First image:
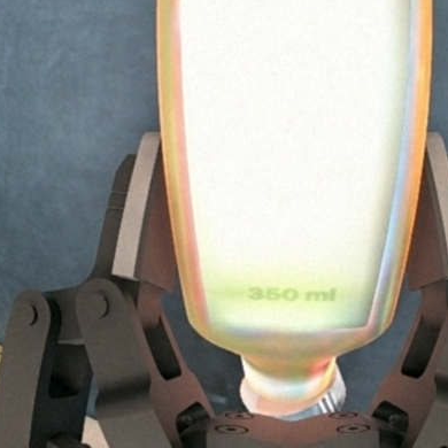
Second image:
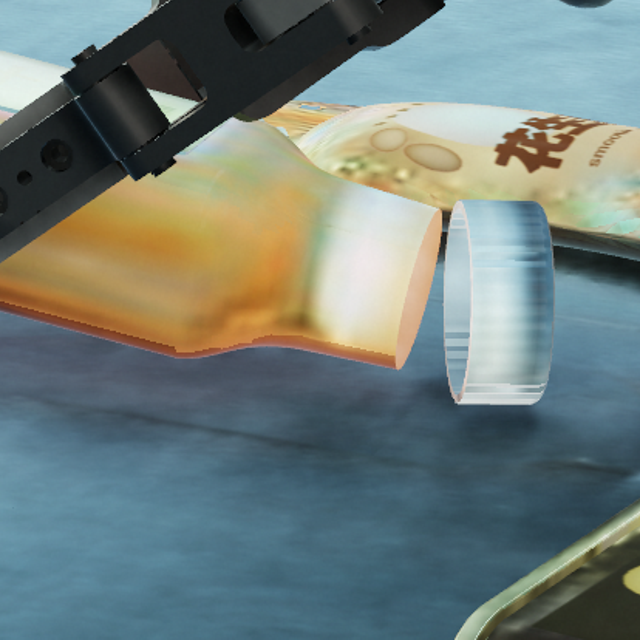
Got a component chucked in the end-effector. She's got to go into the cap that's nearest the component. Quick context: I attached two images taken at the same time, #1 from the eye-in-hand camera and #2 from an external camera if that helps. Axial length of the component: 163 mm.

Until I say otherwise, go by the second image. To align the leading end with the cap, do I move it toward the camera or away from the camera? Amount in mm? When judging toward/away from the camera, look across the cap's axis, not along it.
toward, 2.1 mm
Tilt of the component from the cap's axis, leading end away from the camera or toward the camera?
toward
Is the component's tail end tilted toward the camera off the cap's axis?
no
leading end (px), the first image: (288, 368)
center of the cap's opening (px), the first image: (287, 378)
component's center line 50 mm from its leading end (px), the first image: (291, 273)
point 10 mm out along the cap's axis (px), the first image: (279, 362)
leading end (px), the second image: (419, 289)
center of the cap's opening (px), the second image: (457, 301)
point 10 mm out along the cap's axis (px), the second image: (407, 301)
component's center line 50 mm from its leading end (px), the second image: (179, 226)
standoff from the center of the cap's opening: 7.5 mm
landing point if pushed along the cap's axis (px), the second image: (456, 289)
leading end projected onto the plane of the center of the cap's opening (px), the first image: (293, 380)
